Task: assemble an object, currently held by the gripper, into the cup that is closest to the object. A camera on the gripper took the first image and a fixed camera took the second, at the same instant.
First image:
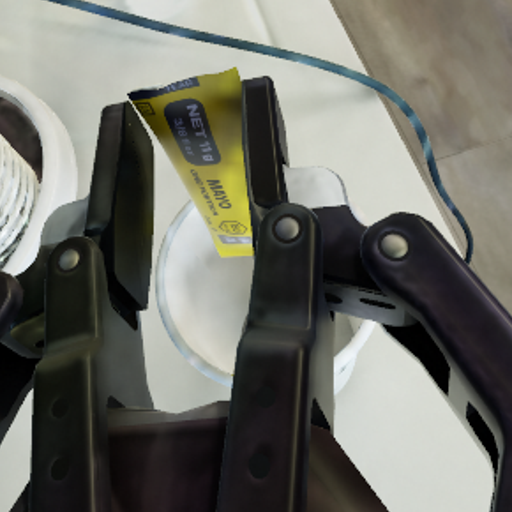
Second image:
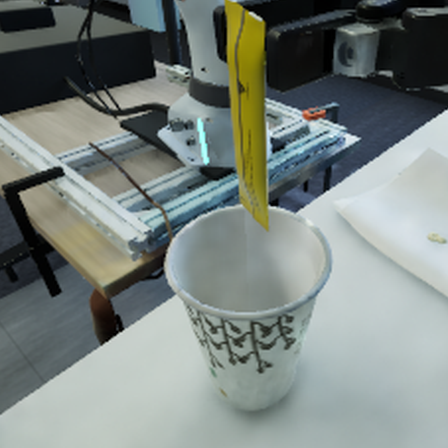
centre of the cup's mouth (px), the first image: (264,266)
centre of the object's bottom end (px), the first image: (260,254)
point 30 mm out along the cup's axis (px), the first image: (250,235)
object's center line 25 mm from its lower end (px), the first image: (245,222)
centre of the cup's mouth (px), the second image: (250,252)
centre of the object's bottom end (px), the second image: (253,217)
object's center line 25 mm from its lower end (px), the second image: (251,177)
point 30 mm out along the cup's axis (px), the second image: (249,207)
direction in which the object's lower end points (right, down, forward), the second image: [-0.02, 0.77, 0.64]
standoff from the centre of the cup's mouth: 21 mm
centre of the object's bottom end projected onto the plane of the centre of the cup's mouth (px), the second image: (254,247)
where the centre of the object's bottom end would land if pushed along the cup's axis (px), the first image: (269,275)
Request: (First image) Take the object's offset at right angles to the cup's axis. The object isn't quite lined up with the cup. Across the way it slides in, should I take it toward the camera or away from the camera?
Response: away
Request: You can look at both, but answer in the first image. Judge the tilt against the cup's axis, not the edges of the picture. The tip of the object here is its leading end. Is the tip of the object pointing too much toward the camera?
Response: Yes
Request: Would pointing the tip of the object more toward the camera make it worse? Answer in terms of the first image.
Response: Yes
